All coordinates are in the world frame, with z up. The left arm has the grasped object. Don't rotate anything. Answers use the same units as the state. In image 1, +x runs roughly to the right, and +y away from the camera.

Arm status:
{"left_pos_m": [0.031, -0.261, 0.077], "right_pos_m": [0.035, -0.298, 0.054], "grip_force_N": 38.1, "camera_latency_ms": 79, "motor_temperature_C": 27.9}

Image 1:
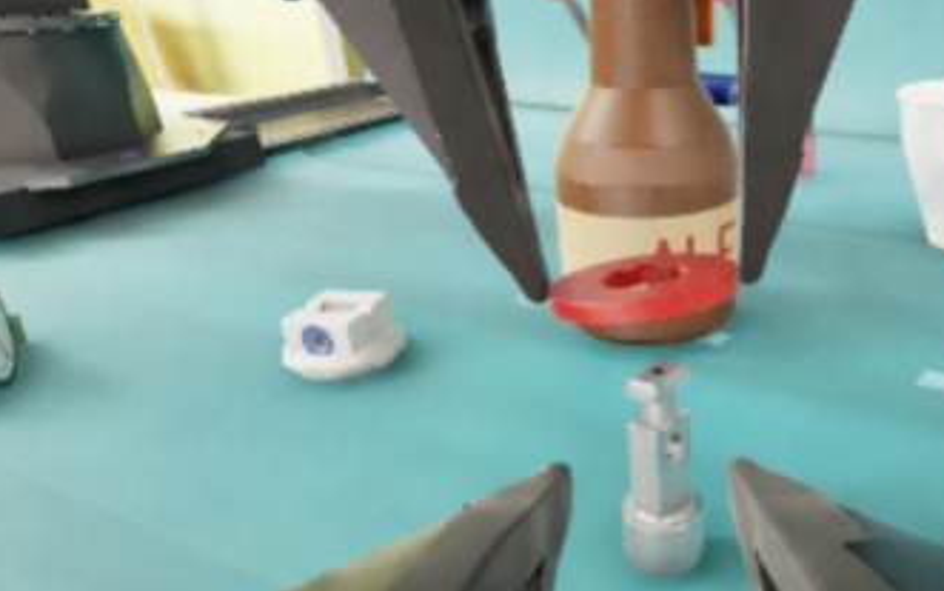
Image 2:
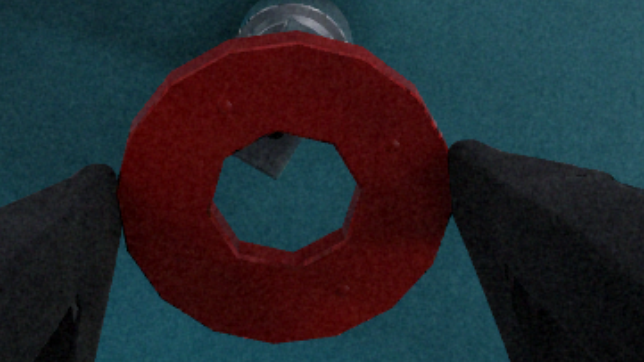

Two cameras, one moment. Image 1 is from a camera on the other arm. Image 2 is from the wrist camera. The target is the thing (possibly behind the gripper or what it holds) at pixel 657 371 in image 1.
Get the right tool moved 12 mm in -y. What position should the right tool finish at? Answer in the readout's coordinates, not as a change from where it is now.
[0.035, -0.310, 0.054]
